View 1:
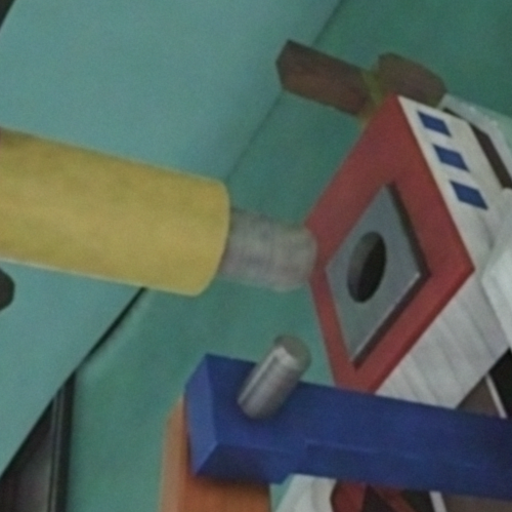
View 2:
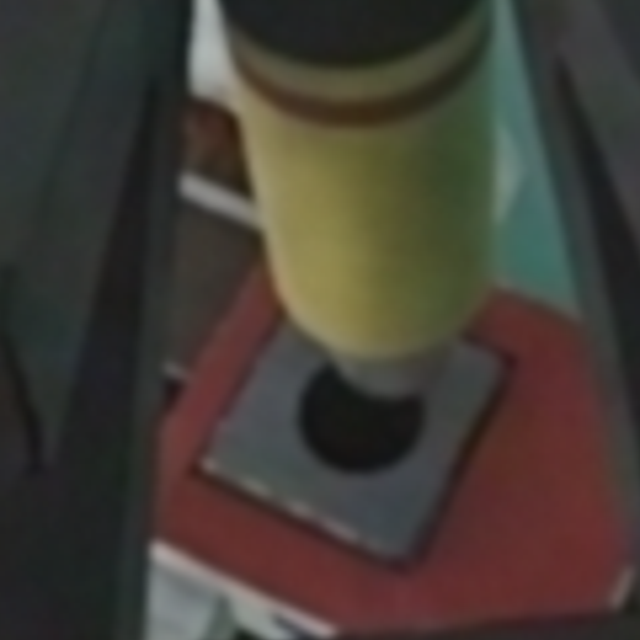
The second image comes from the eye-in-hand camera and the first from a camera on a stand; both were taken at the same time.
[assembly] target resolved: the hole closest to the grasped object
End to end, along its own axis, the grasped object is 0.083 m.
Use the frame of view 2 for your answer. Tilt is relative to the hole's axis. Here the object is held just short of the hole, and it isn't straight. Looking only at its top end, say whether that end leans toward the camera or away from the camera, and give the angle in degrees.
Away from the camera, 2°
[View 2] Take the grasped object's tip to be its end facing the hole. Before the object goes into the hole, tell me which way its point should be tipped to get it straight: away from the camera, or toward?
Away
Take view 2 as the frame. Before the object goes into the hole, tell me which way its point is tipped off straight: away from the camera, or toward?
Toward
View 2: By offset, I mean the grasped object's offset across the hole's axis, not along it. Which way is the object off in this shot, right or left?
It's off to the right.
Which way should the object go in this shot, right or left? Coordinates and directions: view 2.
It should go left.
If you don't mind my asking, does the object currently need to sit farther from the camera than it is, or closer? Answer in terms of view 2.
closer
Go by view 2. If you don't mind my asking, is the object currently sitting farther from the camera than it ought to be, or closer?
farther
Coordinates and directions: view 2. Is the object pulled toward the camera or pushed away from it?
pushed
